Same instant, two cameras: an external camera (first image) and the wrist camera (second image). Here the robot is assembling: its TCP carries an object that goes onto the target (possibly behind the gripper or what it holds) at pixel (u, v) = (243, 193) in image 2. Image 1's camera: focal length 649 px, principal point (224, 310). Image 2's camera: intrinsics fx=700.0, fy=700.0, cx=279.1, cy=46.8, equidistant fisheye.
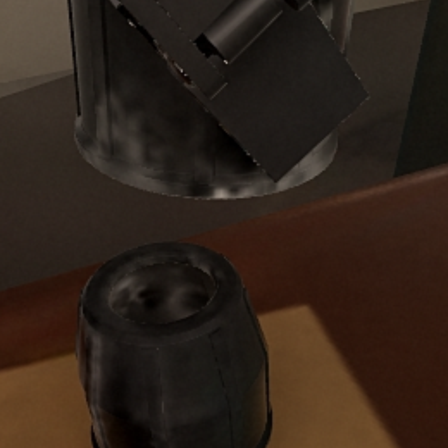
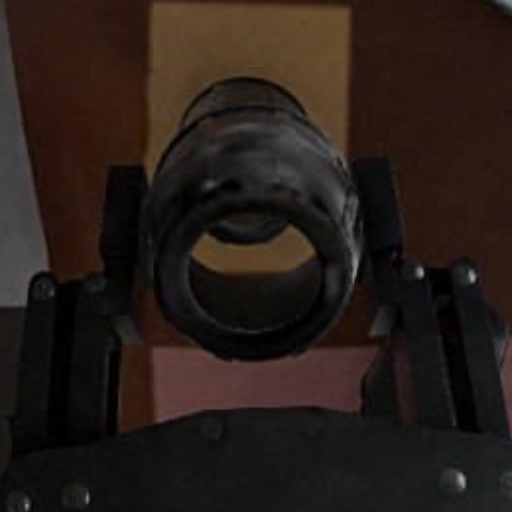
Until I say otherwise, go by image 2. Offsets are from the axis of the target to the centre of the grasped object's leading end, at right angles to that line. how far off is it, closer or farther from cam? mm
closer, 12 mm

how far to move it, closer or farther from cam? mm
farther, 12 mm

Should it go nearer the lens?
No

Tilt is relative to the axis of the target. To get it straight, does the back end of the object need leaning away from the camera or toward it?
Away from the camera

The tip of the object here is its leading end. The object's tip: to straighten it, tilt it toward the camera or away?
Toward, by 6.2°.

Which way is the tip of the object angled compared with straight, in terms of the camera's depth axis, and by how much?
Away from the camera, 6.2°

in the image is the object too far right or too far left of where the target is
too far right

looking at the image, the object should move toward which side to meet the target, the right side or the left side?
the left side

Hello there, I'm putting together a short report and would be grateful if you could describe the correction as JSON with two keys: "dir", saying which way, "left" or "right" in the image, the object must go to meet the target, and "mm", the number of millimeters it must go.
{"dir": "left", "mm": 2}
